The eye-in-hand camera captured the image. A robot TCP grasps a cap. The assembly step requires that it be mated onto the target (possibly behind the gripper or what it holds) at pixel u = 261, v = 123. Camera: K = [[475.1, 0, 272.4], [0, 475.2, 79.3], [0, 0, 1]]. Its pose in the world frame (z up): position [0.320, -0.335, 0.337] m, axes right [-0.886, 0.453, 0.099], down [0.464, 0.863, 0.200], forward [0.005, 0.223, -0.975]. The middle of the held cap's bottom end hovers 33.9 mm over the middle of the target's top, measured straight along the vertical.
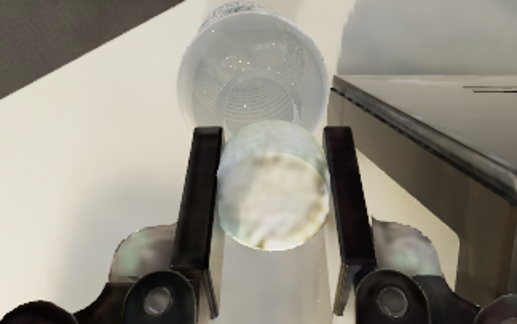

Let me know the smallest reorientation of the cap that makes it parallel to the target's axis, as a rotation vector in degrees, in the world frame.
[3, -7, 0]
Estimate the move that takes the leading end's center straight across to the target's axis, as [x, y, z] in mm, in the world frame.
[-0.9, -1.8, 0.0]
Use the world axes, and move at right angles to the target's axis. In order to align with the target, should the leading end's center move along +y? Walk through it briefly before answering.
Move right ≈ 0.5 mm, along [-0.97, 0.23, 0.00]
Move farther from the camera ≈ -2.0 mm, along [0.23, 0.97, 0.00]
y: 0.5 × 0.23 + -2.0 × 0.97 = -1.8 mm
Answer: No
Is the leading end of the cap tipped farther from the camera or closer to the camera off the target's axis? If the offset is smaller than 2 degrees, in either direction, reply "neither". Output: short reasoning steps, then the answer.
If it were straight, the cap would be seen about 23° from end-on
It's seen about 29° from end-on
Its rear end leans 29 - 23 = 6° farther from the camera, so its leading end points closer to the camera
Answer: Closer
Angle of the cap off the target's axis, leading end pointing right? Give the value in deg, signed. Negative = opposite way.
6
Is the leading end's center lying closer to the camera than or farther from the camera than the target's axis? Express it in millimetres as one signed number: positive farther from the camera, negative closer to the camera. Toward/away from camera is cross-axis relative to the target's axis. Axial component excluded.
2.0
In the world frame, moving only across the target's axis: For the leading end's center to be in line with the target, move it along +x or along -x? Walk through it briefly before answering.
Move right ≈ 0.5 mm, along [-0.97, 0.23, 0.00]
Move farther from the camera ≈ -2.0 mm, along [0.23, 0.97, 0.00]
x: 0.5 × -0.97 + -2.0 × 0.23 = -0.9 mm
Answer: -x
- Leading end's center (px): x=272, y=171
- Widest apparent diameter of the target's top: 77 px
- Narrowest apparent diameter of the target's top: 73 px
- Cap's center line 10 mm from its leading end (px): x=272, y=192
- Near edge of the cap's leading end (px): x=258, y=121
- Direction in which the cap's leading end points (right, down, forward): [-0.01, -0.30, 0.95]
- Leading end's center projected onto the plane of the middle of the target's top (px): x=261, y=129
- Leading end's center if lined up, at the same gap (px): x=272, y=163
